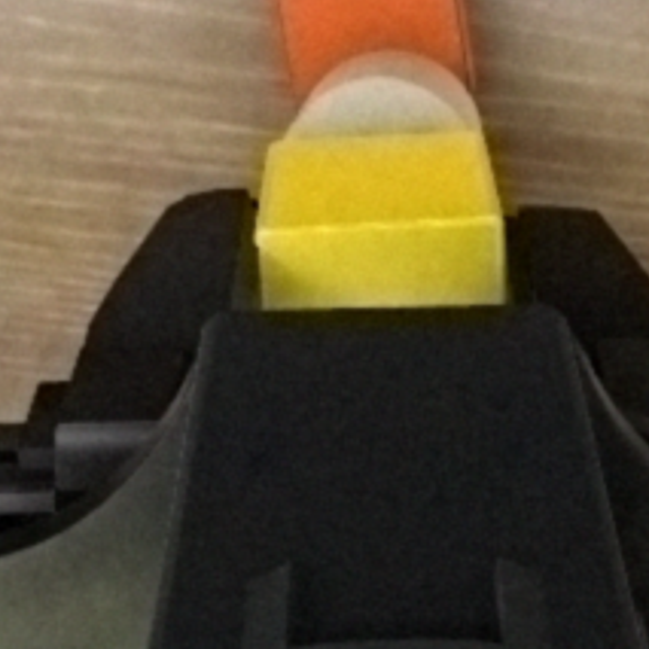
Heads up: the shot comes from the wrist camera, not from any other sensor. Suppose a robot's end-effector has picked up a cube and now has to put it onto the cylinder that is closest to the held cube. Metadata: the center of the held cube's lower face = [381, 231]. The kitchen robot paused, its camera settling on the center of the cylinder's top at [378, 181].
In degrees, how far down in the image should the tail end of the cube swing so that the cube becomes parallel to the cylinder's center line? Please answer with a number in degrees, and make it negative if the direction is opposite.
-10

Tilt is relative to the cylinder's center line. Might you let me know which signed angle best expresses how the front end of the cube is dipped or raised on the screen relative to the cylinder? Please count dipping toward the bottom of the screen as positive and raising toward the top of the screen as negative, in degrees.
-10°
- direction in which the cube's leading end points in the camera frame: [-0.01, -0.35, 0.94]

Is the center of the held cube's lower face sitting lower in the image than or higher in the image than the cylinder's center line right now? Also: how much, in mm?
lower, 6.3 mm

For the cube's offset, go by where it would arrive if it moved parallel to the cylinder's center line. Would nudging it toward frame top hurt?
No
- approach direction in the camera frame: [0.07, -0.19, 0.98]

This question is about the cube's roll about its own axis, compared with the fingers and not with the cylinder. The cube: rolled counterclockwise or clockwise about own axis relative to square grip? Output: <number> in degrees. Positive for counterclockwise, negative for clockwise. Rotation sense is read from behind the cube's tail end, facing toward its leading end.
2
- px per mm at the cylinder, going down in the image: 6.9
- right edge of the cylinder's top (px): [484, 182]
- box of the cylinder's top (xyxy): [275, 77, 482, 281]

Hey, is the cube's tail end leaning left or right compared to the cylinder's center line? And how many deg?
right, 4°
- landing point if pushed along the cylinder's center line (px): [382, 223]
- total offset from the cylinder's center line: 6.3 mm
